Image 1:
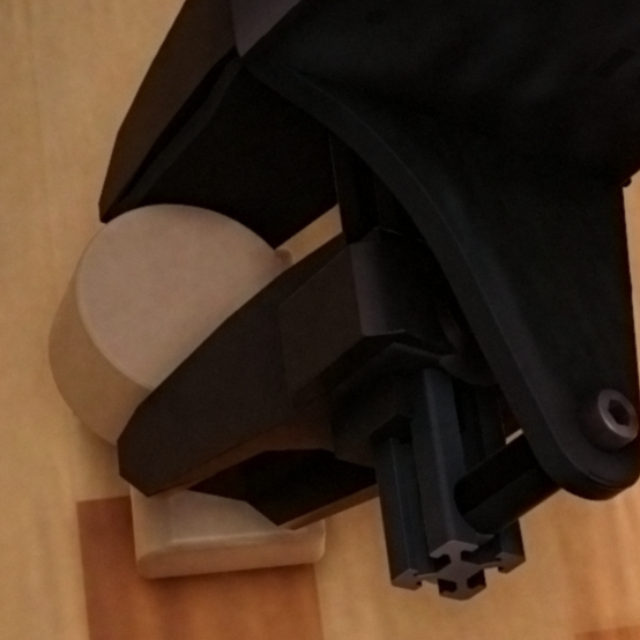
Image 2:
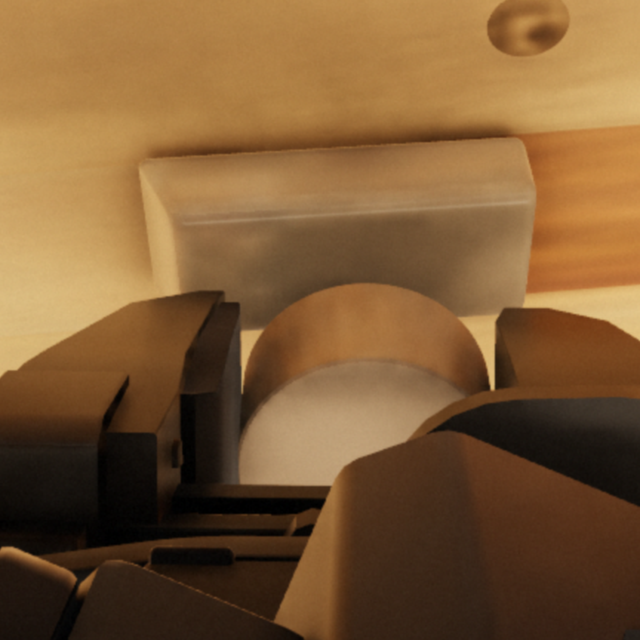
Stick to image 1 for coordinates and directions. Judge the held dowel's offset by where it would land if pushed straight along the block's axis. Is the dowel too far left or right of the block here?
left
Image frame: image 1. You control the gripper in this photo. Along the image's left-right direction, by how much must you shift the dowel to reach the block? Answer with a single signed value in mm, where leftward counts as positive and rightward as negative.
-7.3 mm
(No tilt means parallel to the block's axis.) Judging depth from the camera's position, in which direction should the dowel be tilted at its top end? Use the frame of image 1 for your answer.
Toward the camera's position
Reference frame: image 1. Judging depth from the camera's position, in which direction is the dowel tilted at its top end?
Away from the camera's position
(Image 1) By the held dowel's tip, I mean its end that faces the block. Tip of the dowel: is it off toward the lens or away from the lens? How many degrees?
Toward the lens, 5°
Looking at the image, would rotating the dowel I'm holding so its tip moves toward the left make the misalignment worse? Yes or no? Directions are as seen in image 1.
Yes
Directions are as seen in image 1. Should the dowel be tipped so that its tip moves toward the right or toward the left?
Its tip should move toward the right.
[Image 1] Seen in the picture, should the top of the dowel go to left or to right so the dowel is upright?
left
